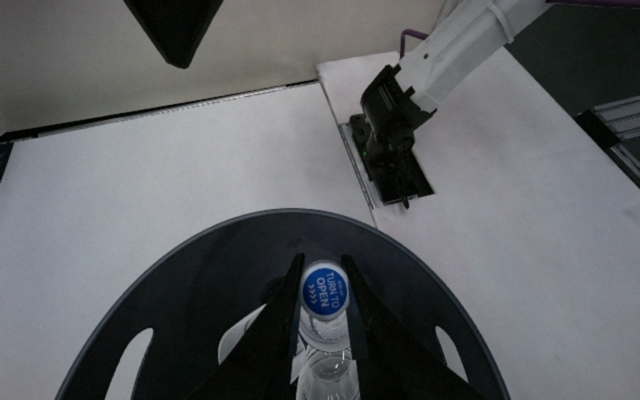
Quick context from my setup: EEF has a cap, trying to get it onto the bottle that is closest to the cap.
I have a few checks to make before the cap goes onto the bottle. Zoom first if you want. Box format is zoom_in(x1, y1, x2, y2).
zoom_in(240, 180, 430, 370)
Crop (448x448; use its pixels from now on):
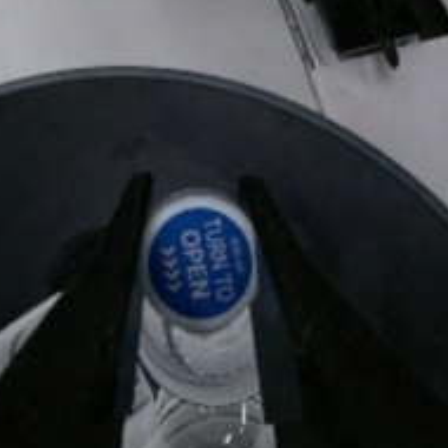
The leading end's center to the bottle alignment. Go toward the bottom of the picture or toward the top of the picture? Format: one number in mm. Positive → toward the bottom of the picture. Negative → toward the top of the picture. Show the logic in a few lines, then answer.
Leading end at [197, 248], bottle at [220, 326]
Gap along the axis ≈ 7.0 mm
Pushed straight on, it lands at [197, 248]
Its miss has a component of 78.5 px toward the top of the picture
Scale that way ≈ 4.08 px/mm
Offset = 78.5 / 4.08 = 19.2 mm
Answer: 19.2
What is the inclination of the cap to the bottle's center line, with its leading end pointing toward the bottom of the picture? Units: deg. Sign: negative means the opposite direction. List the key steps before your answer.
Leading end at [197, 248]
10 mm back along its center line: [199, 256]
If it were straight, that would be at [198, 248]
The difference has a component of 7.8 px toward the bottom of the picture
At about 4.39 px/mm, that's 7.8 / 4.39 = 1.8 mm
Its rear end leans asin(1.8 / 10) = 10° that way, so its leading end points toward the top of the picture
Answer: -10
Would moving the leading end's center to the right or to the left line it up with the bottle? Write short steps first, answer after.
Leading end at [197, 248], bottle at [220, 326]
Gap along the axis ≈ 7.0 mm
Pushed straight on, it lands at [197, 248]
Its miss has a component of 21.8 px to the left
Scale that way ≈ 3.66 px/mm
Offset = 21.8 / 3.66 = 6.0 mm
Answer: Right
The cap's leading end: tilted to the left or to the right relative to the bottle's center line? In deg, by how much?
Left, 1 degree
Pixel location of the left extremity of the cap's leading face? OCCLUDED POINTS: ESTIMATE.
[139, 248]
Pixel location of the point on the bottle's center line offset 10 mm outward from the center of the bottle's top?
[222, 333]
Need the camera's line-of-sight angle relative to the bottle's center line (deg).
9 degrees
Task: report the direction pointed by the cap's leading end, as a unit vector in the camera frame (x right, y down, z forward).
[-0.02, 0.21, 0.98]
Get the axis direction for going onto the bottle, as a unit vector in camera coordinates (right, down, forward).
[0.00, 0.38, 0.93]
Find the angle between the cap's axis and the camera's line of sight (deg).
11 degrees
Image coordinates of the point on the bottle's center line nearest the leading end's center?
[221, 331]
